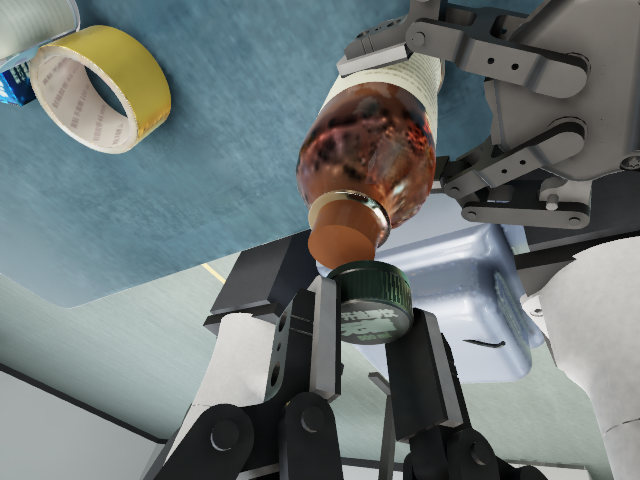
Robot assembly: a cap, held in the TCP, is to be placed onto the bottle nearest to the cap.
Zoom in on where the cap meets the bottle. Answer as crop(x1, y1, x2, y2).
crop(270, 180, 460, 370)
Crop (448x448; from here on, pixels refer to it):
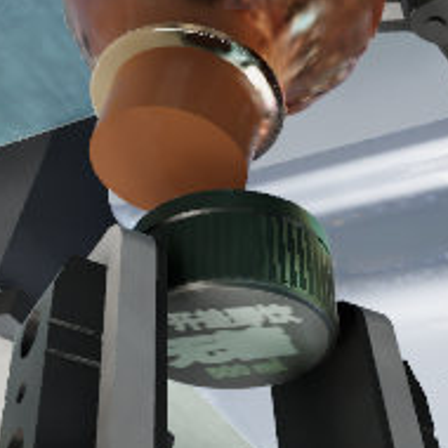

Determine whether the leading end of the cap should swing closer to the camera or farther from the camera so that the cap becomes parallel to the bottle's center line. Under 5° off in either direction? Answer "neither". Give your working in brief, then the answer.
Leading end at [226, 251]
10 mm back along its center line: [228, 308]
If it were straight, that would be at [216, 306]
The difference has a component of 0.0 px closer to the camera
At about 3.8 px/mm, that's 0.0 / 3.8 = 0.0 mm
Its rear end leans asin(0.0 / 10) = 0° that way
=> neither

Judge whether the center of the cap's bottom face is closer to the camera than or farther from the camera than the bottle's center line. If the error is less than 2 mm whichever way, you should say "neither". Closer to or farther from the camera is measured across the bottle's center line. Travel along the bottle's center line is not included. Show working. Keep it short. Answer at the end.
Leading end at [226, 251], bottle at [167, 166]
Gap along the axis ≈ 8.3 mm
Pushed straight on, it lands at [233, 210]
Its miss has a component of 28.1 px farther from the camera
Scale that way ≈ 4.11 px/mm
Offset = 28.1 / 4.11 = 6.8 mm
=> Farther

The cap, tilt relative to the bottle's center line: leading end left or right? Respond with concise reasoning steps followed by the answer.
Leading end at [226, 251]
10 mm back along its center line: [228, 308]
If it were straight, that would be at [216, 306]
The difference has a component of 12.4 px right
At about 6.99 px/mm, that's 12.4 / 6.99 = 1.8 mm
Its rear end leans asin(1.8 / 10) = 10° that way, so its leading end points left
=> Left

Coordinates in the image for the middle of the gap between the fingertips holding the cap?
[224, 339]

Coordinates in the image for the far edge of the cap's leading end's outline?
[211, 304]

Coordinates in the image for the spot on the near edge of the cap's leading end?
[244, 187]

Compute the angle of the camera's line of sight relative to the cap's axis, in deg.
55°

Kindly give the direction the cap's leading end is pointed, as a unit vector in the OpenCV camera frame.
[0.06, -0.73, 0.68]

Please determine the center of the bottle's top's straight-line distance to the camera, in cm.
12.8 cm

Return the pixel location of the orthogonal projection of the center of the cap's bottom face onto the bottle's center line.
[156, 206]
